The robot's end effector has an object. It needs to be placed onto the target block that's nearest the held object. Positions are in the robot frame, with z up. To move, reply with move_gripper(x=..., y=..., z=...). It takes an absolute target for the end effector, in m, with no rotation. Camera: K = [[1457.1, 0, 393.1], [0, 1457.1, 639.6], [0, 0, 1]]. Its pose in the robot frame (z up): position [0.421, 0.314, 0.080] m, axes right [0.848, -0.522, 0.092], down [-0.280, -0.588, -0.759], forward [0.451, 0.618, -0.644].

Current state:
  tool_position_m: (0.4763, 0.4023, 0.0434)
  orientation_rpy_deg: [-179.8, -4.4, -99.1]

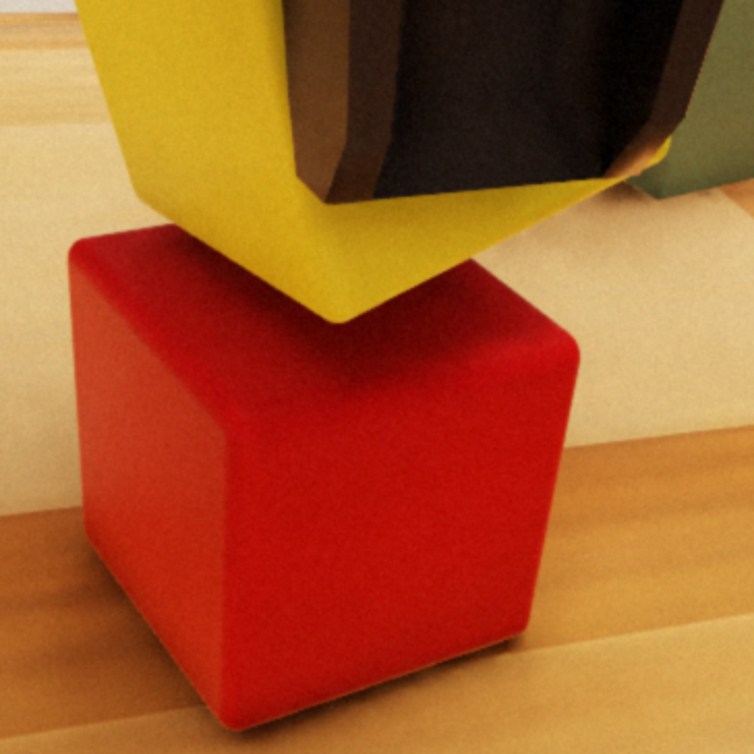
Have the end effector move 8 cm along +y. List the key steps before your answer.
Now at (0.4763, 0.4023, 0.0434)
Move by (0.0000, 0.0800, 0.0000)
x: 0.4763 + 0.0000 = 0.4763
y: 0.4023 + 0.0800 = 0.4823
z: 0.0434 + 0.0000 = 0.0434
Answer: move_gripper(x=0.4763, y=0.4823, z=0.0434)
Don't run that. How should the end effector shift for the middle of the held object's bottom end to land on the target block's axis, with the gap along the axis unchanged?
move_gripper(x=0.4702, y=0.4017, z=0.0434)
